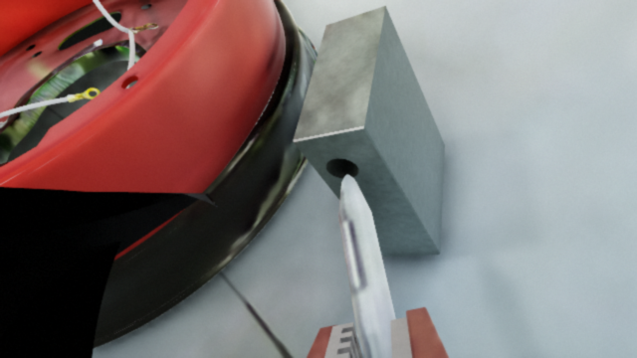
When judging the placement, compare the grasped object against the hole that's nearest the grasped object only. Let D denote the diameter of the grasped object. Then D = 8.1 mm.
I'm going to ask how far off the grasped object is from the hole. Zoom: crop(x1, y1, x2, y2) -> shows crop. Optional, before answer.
crop(260, 140, 400, 280)
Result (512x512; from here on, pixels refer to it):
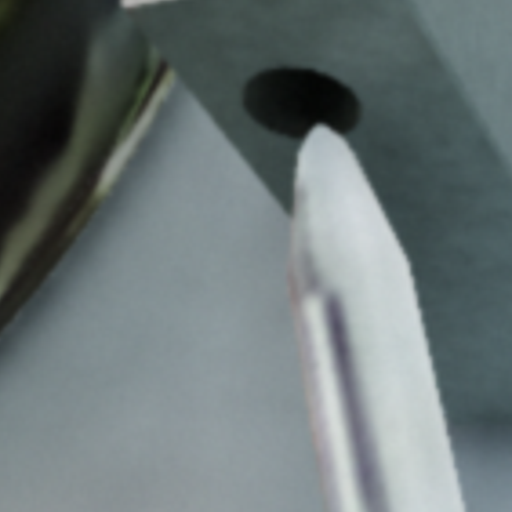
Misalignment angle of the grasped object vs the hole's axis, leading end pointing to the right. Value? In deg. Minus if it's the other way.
-16
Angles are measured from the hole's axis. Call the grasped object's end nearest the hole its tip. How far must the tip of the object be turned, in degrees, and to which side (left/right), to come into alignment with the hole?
16 degrees, right
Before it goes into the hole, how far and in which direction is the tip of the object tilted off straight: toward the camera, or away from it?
10° away from the camera
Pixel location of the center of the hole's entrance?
(301, 105)
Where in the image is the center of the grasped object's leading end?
(319, 129)
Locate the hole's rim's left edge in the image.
(240, 93)
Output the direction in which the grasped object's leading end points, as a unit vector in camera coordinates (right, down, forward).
[-0.10, -0.73, 0.67]
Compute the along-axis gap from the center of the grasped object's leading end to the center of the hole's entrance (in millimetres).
2.0 mm
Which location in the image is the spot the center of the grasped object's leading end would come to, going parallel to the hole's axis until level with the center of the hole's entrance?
(323, 106)
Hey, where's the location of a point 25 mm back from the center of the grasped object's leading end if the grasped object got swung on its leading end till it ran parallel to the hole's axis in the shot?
(259, 445)
